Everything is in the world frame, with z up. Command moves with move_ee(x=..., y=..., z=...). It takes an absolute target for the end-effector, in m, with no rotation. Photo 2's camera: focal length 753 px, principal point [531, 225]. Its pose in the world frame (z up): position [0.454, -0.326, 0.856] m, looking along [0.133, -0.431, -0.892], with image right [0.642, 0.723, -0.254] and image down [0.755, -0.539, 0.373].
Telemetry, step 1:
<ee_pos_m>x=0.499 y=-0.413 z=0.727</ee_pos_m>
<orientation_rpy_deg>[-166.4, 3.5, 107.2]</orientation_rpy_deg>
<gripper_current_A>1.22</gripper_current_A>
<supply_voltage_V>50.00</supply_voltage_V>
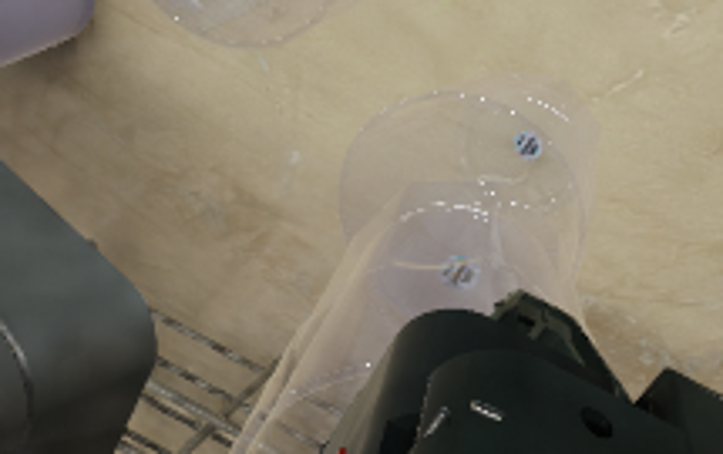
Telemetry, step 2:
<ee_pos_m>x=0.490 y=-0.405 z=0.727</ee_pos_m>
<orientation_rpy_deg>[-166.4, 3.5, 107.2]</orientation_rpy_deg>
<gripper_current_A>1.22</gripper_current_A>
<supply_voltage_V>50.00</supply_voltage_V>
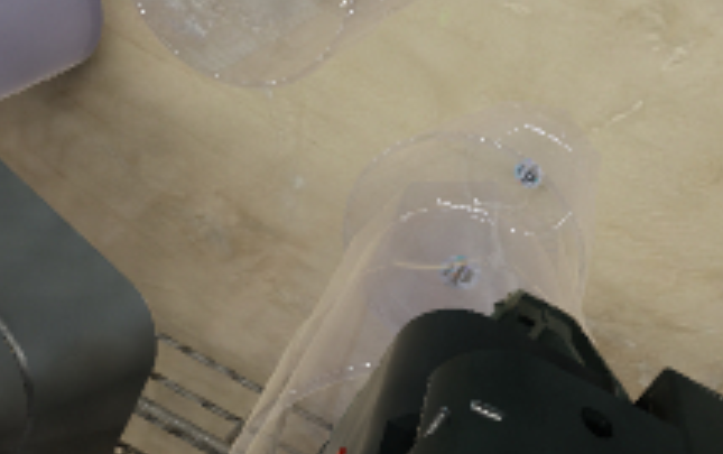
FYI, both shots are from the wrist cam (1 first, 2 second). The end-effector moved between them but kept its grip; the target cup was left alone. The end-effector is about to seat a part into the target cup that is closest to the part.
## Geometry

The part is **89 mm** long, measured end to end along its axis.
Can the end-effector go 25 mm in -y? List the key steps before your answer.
Now at x=0.490 y=-0.405 z=0.727
Move by x=0.000 y=-0.025 z=0.000
x: 0.490 + 0.000 = 0.490
y: -0.405 - 0.025 = -0.430
z: 0.727 + 0.000 = 0.727
Final answer: move_ee(x=0.490, y=-0.430, z=0.727)
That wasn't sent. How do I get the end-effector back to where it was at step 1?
move_ee(x=0.499, y=-0.413, z=0.727)
